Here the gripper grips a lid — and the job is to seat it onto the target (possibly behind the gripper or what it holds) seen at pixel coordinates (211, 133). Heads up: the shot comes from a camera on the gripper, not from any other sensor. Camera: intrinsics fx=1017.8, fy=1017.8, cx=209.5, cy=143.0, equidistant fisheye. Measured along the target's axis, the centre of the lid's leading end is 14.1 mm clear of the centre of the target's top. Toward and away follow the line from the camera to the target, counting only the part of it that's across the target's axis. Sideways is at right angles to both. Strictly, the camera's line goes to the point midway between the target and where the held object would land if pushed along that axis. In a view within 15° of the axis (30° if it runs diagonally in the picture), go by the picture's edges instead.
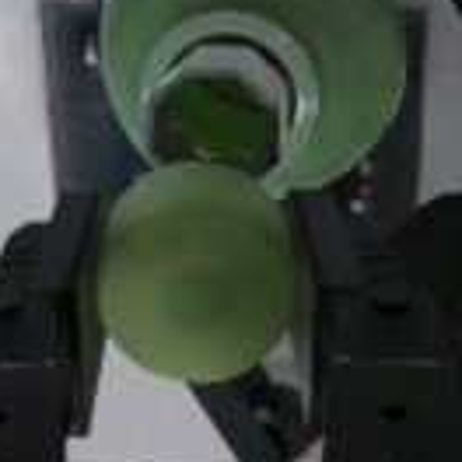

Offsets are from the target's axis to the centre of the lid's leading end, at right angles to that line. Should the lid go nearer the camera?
Yes
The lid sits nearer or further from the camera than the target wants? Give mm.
Further, 13.3 mm.
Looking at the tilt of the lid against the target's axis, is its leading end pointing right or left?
Left
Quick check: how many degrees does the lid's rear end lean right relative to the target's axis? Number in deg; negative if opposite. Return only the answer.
8
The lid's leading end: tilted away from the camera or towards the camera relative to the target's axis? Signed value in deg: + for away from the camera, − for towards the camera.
6
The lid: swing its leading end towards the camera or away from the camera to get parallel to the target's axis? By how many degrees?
Towards, 6 degrees
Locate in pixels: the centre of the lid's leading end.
(197, 250)
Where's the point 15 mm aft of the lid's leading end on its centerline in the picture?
(196, 290)
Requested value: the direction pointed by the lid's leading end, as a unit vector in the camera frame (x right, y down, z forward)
[-0.01, -0.29, 0.96]
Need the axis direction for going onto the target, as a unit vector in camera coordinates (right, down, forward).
[0.16, -0.34, 0.93]
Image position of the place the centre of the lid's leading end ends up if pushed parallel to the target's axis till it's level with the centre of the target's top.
(211, 214)
